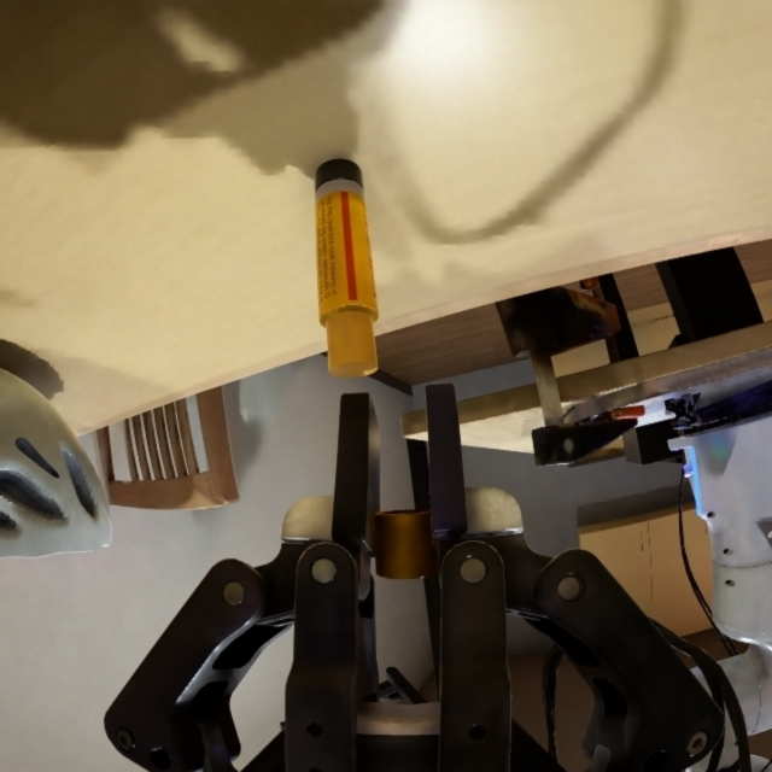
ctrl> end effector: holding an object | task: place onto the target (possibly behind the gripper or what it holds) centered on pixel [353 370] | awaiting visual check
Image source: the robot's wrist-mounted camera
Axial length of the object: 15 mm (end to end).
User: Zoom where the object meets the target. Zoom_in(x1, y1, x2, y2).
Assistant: zoom_in(200, 340, 540, 680)
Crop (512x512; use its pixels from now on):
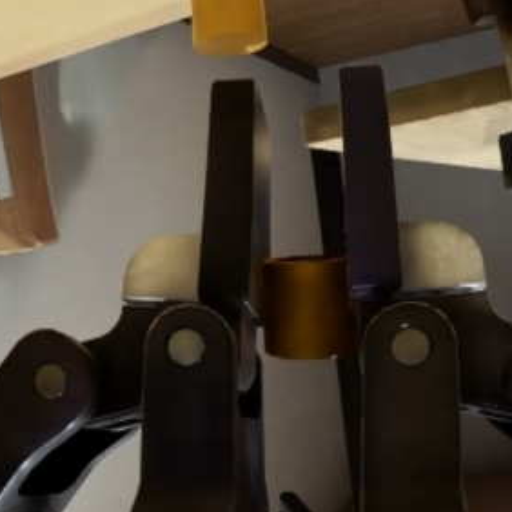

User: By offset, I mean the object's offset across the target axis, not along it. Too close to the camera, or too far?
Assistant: Too far.

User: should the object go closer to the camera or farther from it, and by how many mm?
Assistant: closer to the camera, 7.9 mm

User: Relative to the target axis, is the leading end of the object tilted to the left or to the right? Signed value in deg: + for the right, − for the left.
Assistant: 4

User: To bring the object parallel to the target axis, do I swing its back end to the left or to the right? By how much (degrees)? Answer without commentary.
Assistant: 4° right

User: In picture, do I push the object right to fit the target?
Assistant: No
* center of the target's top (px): (231, 45)
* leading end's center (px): (307, 258)
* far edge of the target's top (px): (233, 55)
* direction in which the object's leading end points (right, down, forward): [-0.04, -0.97, 0.26]
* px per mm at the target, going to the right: 6.4
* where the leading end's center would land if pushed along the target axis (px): (283, 54)
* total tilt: 4°
